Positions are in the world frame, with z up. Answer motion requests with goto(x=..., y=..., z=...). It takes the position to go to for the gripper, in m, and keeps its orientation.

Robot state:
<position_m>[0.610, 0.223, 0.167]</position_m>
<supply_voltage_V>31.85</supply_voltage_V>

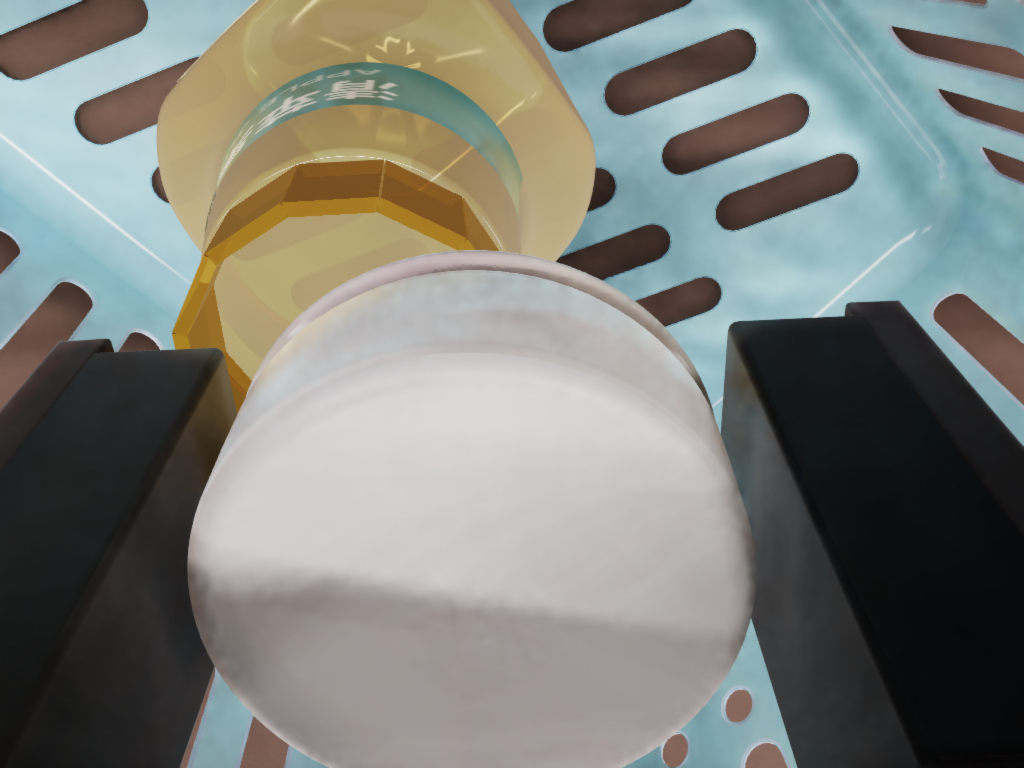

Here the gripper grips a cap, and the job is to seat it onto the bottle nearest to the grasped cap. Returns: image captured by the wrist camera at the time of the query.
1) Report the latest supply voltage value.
31.85 V
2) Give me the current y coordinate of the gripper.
0.223 m
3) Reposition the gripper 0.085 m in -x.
goto(x=0.525, y=0.223, z=0.167)
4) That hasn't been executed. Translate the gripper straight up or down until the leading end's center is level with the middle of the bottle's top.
goto(x=0.610, y=0.223, z=0.150)
